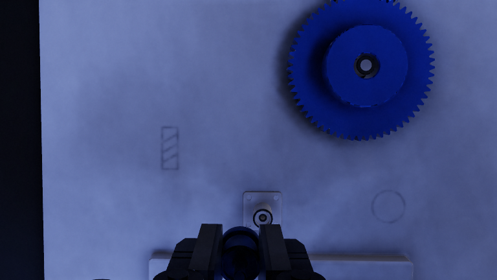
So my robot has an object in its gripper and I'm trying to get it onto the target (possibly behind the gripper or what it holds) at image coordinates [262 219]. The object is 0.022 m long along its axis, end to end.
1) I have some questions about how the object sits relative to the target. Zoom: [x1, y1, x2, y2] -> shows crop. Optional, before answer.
[190, 180, 290, 280]
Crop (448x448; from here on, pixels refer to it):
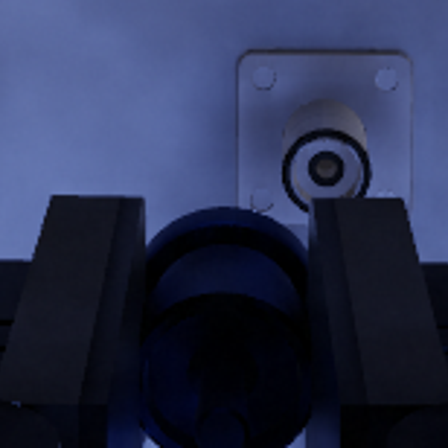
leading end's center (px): (225, 292)
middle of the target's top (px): (326, 174)
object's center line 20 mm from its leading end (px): (221, 416)
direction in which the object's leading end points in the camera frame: [0.00, -0.21, 0.98]
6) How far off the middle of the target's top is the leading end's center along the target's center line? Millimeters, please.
Hard to tell from nearly end-on: about 15 to 36 mm. A look from the side would help.
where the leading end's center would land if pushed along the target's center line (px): (237, 190)
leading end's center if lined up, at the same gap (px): (333, 272)
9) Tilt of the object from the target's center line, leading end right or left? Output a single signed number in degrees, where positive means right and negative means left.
-1
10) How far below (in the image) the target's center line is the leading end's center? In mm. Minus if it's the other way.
1.6
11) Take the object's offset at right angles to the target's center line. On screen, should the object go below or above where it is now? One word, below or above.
above
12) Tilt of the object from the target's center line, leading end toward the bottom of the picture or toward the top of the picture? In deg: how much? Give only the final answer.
up, 8°
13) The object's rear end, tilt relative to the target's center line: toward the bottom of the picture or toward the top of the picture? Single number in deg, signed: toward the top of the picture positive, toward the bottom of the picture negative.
-8
